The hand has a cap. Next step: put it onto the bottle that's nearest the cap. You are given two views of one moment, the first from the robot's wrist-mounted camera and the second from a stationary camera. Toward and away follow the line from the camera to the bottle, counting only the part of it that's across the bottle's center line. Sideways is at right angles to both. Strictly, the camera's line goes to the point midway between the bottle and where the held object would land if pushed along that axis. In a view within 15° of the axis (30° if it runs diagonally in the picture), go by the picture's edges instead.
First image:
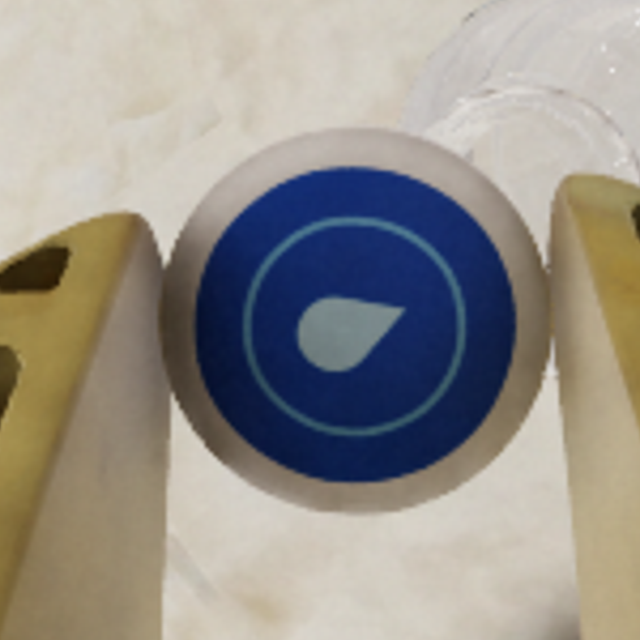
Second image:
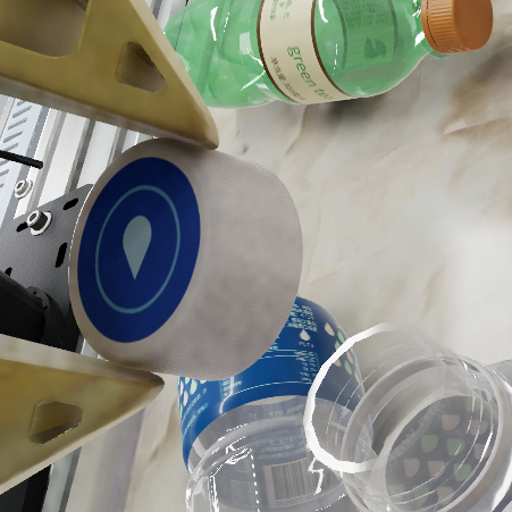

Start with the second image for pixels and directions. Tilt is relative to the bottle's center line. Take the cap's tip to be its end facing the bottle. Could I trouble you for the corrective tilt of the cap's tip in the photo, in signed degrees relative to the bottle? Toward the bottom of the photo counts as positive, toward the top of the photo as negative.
+20.0°
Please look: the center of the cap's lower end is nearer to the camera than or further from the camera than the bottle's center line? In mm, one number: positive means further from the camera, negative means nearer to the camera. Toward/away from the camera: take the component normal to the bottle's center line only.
1.7
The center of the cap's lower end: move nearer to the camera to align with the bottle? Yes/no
Yes
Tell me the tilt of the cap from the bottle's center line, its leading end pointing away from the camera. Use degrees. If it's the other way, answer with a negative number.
10.3
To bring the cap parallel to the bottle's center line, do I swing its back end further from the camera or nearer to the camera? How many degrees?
Further, 10.3 degrees
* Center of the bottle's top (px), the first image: (488, 224)
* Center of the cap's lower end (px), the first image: (360, 302)
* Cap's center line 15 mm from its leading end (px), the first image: (354, 327)
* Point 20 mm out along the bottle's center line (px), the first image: (426, 252)
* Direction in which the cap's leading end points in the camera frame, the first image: [0.03, -0.01, 1.00]
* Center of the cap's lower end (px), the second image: (220, 268)
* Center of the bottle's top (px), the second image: (372, 394)
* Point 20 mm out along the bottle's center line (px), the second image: (298, 330)
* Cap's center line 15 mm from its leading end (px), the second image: (137, 248)
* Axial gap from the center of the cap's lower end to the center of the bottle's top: 36.6 mm
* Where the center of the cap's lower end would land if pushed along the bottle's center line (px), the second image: (363, 392)
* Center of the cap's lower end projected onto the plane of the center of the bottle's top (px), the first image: (490, 239)
